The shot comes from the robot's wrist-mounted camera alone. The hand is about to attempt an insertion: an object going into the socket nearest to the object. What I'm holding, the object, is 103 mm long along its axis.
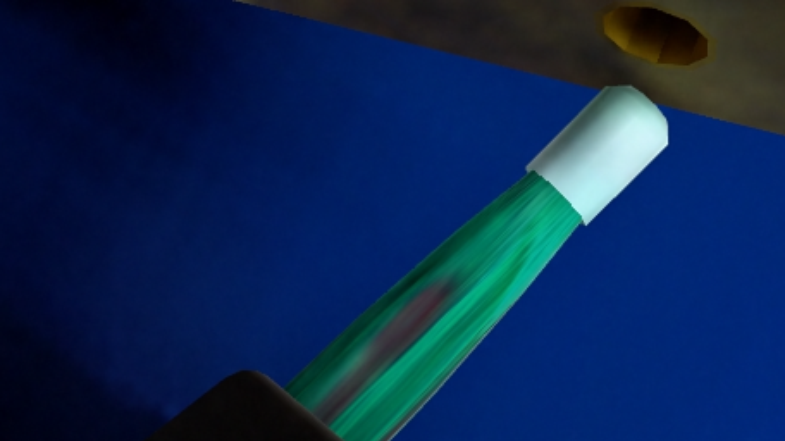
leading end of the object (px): [648, 103]
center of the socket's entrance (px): [654, 36]
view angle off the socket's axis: 63 degrees
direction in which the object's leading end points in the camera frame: [0.70, -0.70, -0.10]
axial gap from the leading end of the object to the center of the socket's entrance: 2 mm
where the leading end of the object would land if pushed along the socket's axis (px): [658, 77]
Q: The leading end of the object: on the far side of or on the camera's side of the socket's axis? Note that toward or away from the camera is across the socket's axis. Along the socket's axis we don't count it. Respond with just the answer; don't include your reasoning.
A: far side
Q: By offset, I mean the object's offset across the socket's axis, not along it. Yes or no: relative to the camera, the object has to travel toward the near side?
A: Yes
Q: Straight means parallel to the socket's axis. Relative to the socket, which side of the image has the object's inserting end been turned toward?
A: Right
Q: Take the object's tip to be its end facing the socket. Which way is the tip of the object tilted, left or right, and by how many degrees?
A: Right, 24 degrees
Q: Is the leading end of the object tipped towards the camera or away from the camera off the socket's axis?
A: towards
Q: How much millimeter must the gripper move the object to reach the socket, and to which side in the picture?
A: 1 mm to the left
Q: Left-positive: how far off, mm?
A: -1 mm
